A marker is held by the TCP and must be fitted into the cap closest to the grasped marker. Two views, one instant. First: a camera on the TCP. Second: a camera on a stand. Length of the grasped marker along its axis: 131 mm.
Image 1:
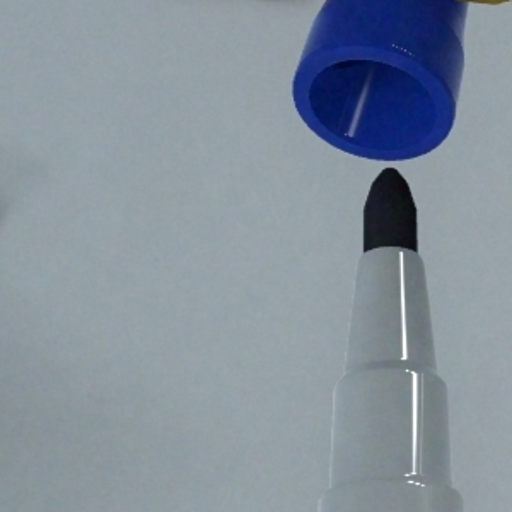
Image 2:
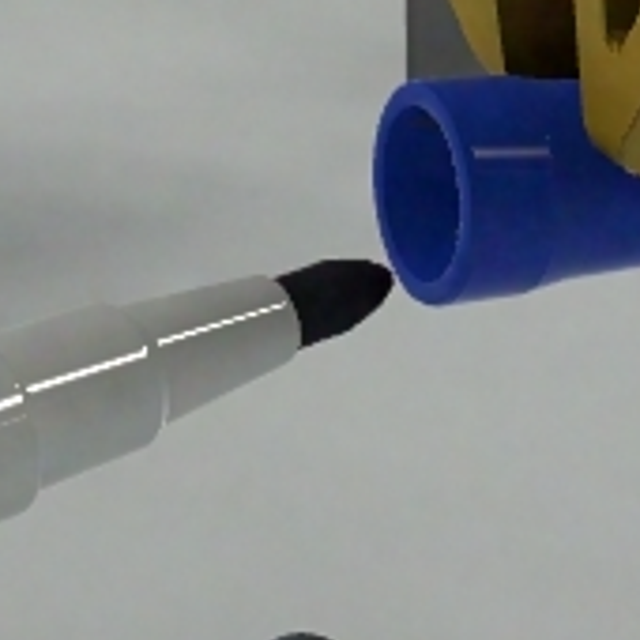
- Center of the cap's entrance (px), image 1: (372, 107)
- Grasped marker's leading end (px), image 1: (389, 170)
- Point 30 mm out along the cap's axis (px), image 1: (291, 421)
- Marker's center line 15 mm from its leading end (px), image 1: (390, 332)
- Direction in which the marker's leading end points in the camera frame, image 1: [0.01, -0.95, 0.32]
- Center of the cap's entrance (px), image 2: (418, 194)
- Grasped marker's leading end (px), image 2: (389, 276)
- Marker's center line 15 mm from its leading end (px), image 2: (186, 350)
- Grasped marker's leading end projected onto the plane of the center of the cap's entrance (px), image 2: (429, 271)
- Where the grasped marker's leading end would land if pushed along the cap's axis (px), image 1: (395, 145)
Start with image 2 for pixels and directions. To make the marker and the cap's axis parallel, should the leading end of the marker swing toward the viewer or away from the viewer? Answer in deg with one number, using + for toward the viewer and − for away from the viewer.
8
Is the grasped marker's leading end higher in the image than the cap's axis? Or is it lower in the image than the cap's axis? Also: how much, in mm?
5 mm lower
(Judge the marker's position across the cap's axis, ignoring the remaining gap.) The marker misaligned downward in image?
Yes
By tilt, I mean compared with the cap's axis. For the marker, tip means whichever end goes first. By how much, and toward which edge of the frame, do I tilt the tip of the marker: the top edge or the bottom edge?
12° toward the bottom edge
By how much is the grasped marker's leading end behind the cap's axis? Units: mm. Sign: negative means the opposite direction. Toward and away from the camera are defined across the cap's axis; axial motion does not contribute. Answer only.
0
